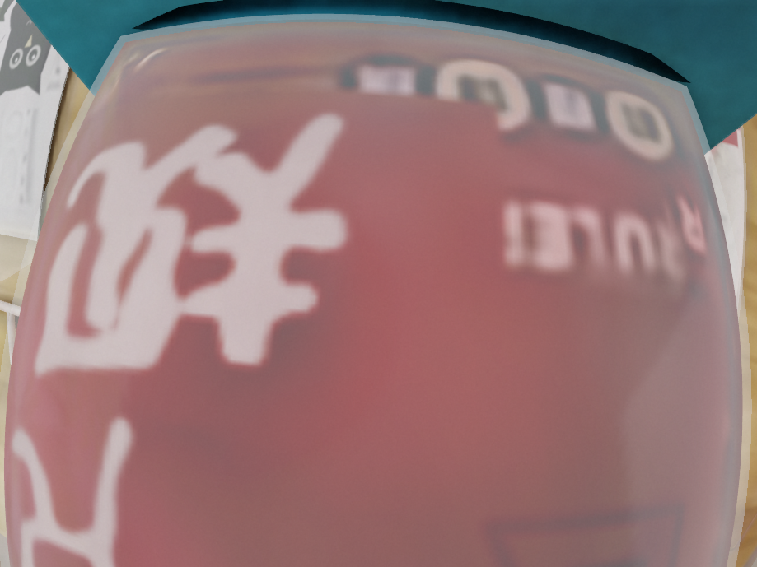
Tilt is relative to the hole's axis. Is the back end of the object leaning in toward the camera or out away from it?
toward

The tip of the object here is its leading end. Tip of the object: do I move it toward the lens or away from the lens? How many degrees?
Toward the lens, 3.1°

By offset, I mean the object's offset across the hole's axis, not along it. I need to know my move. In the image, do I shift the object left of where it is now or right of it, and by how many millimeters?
Right of it, 1.6 mm
